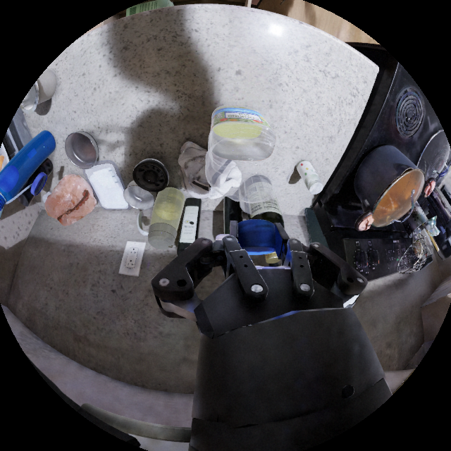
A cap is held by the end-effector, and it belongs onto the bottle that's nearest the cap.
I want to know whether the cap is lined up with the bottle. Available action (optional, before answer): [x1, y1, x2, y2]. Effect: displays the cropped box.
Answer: [200, 170, 310, 280]
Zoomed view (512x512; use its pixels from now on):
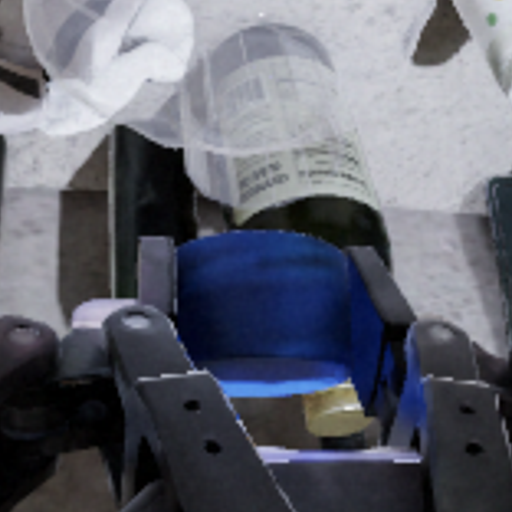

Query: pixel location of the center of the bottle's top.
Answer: (266, 157)

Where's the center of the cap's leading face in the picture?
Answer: (254, 264)

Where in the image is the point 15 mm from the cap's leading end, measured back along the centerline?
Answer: (255, 329)

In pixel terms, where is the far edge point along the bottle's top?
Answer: (274, 208)

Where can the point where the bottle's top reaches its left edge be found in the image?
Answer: (185, 171)

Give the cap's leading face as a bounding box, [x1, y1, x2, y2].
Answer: [161, 227, 347, 293]

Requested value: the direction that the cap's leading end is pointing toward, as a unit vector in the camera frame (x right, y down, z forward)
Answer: [0.05, -0.93, 0.35]

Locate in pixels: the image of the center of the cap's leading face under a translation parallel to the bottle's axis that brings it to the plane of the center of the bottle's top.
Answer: (245, 205)

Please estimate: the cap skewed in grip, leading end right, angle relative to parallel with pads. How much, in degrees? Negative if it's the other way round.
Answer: 0

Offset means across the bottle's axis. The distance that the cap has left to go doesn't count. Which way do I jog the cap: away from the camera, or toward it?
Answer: toward

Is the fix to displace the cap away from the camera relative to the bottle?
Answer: No

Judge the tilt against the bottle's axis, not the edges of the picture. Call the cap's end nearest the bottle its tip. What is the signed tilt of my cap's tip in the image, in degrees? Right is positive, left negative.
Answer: 7°

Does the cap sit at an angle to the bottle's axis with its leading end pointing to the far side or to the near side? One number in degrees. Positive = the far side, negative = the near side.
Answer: -14

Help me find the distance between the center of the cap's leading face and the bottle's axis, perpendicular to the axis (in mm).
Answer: 17
